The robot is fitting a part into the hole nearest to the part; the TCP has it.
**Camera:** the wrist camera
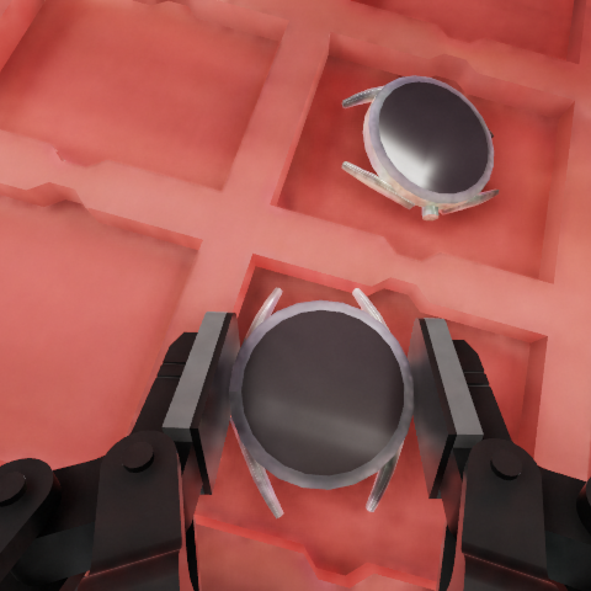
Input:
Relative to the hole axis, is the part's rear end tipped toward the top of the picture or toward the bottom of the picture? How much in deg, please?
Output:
2.4° up
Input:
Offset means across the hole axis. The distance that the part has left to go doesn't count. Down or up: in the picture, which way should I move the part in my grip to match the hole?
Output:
down
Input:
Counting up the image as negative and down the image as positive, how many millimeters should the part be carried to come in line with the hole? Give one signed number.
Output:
+5.8 mm
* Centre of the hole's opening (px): [372, 416]
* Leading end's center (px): [320, 393]
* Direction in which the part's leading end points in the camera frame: [-0.13, 0.34, 0.93]
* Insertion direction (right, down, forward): [-0.08, 0.30, 0.95]
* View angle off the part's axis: 9.7°
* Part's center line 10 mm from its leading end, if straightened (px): [322, 389]
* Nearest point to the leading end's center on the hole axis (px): [374, 416]
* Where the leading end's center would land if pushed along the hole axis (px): [319, 394]
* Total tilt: 3.7°
